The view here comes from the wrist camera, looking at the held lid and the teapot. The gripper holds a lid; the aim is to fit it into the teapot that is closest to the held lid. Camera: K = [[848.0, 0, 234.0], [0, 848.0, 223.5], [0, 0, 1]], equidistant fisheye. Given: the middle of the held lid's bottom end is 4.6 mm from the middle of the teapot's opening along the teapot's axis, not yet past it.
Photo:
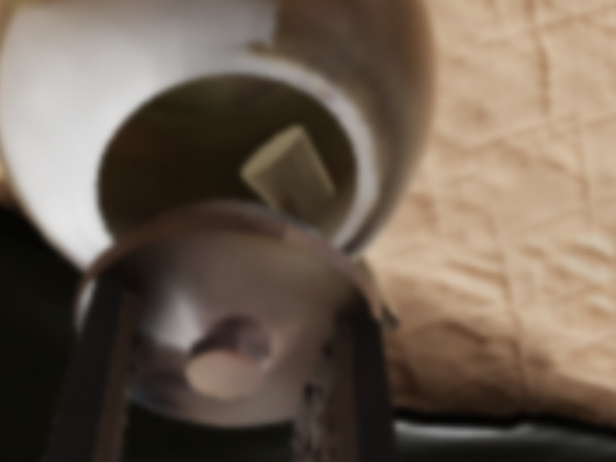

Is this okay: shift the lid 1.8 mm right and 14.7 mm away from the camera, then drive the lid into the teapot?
No. That move goes the wrong way. Tilt the lid's back end 8° right and 4° toward the camera, pivoting on its leading end. Shift the lid 1.8 mm right and 14.7 mm toward the camera. Then guide it straight in.
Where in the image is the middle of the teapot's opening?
[228, 191]
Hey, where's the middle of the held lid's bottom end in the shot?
[229, 286]
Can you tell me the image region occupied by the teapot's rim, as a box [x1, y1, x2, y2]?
[96, 72, 358, 290]
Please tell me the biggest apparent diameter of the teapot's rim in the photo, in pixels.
263 px
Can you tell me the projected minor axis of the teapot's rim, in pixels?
215 px
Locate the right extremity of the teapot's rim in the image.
[359, 173]
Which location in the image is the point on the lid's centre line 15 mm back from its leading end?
[225, 361]
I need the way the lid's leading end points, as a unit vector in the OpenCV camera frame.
[0.04, -0.67, 0.74]
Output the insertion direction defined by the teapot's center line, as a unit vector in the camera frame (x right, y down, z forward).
[-0.09, -0.61, 0.79]
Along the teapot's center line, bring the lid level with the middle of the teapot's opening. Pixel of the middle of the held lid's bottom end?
[227, 267]
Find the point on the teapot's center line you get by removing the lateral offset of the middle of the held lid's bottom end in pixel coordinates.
[231, 209]
